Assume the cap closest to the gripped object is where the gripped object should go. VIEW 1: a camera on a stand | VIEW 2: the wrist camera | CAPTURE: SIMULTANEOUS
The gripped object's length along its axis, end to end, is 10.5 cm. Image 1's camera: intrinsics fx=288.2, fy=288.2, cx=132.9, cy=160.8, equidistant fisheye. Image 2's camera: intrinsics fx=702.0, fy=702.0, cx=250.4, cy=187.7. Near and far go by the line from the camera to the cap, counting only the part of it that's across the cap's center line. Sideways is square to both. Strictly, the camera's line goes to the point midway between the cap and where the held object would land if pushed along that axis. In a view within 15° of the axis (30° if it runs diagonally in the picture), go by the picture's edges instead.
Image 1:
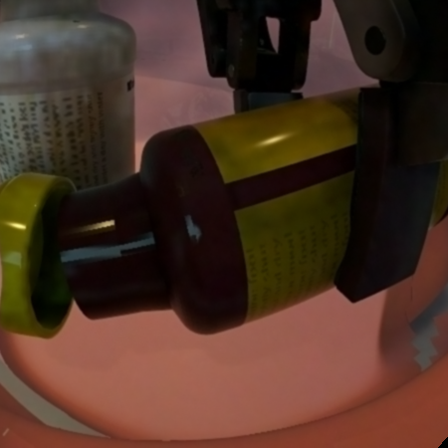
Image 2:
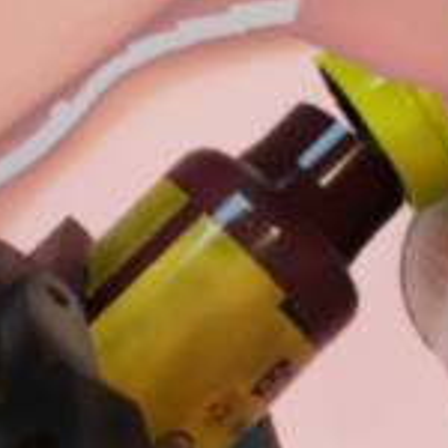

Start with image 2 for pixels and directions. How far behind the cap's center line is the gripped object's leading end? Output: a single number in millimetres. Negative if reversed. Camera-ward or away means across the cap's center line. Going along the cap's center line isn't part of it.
0.2
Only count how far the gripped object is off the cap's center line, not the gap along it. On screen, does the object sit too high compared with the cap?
No
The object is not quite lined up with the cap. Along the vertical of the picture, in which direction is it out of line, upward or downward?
Downward
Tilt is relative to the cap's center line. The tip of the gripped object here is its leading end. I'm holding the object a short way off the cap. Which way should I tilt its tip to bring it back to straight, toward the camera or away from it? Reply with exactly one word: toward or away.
toward
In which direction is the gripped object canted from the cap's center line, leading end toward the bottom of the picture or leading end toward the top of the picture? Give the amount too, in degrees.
12 degrees up
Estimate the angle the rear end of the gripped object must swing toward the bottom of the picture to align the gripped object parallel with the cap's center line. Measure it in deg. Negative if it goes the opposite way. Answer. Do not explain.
-12
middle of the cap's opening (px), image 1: x=60, y=258
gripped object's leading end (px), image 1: x=83, y=256
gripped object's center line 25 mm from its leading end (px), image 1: x=185, y=233
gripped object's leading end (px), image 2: x=348, y=156
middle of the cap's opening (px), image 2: x=364, y=135
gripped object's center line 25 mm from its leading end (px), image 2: x=265, y=239
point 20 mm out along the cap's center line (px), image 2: x=285, y=187
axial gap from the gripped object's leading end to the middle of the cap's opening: 5.3 mm
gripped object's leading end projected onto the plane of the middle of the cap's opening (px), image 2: x=369, y=142
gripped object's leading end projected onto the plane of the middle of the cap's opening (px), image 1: x=62, y=253
